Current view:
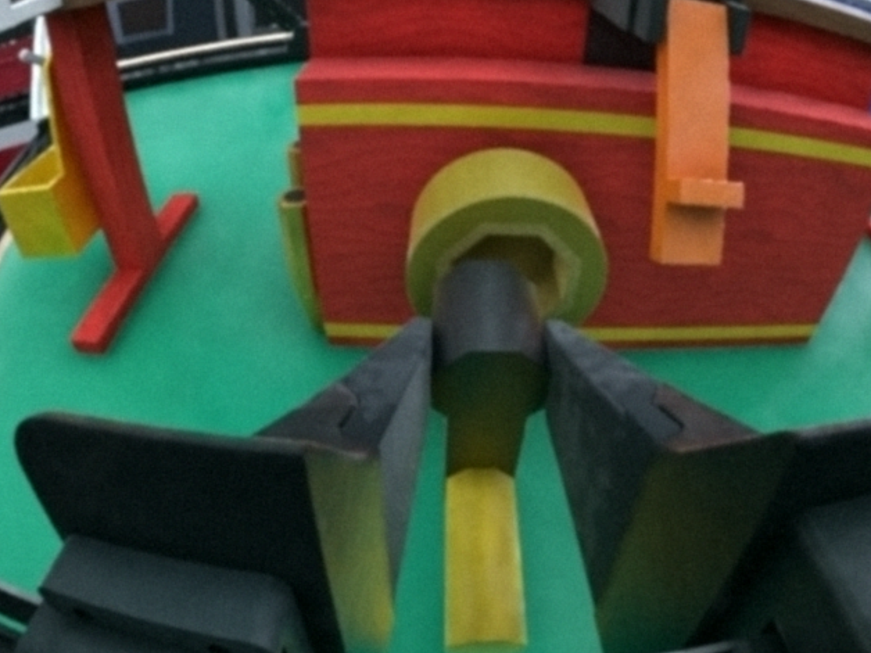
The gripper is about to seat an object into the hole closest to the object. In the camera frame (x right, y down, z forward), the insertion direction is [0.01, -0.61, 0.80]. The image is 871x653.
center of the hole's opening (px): (508, 284)
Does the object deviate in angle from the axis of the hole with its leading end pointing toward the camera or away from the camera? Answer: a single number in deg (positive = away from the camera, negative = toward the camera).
1
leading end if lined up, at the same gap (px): (510, 303)
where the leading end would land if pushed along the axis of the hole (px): (481, 280)
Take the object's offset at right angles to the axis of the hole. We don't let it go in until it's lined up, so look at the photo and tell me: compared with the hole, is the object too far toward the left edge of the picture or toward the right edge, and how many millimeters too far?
Toward the left edge, 6.0 mm
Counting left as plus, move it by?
-6.0 mm
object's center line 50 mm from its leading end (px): (497, 503)
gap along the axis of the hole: 7.0 mm
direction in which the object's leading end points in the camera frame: [0.00, -0.58, 0.81]
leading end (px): (483, 300)
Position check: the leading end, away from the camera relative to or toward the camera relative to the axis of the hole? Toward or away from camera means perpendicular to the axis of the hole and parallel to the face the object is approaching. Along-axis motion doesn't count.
toward
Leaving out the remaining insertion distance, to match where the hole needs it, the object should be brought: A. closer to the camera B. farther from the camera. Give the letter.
B
